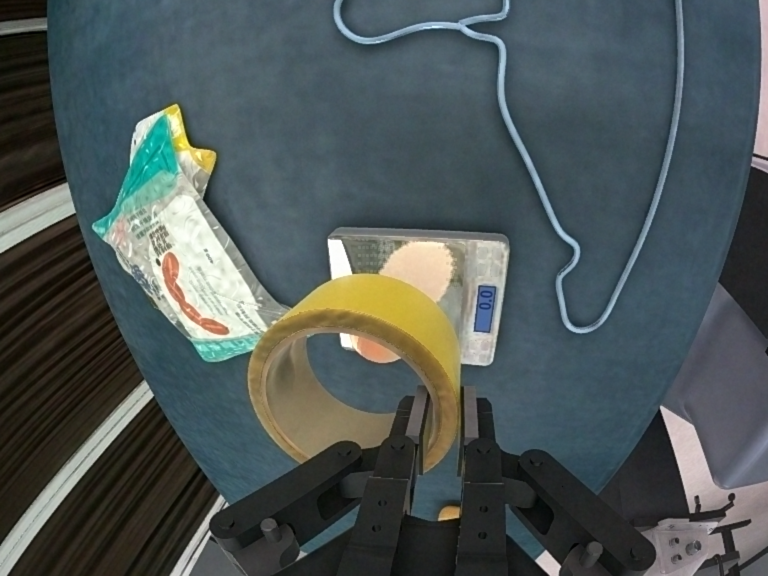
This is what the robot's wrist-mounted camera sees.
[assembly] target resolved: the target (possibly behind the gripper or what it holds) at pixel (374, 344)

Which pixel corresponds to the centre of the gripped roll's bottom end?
[371, 358]
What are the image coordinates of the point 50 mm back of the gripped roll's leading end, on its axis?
[346, 409]
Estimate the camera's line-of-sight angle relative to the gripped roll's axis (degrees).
32 degrees
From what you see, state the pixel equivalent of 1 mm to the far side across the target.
1.2
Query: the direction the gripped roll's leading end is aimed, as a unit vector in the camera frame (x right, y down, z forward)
[0.20, -0.31, 0.93]
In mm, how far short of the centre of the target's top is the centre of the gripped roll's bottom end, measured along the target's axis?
15 mm
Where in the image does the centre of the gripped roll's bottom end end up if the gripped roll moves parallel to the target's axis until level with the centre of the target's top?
[378, 342]
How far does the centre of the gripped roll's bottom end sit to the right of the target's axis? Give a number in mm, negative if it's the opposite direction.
2
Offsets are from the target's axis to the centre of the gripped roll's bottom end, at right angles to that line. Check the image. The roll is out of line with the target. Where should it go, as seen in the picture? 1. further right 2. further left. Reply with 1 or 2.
2
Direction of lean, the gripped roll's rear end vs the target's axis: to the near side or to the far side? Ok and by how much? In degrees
Near side, 13 degrees
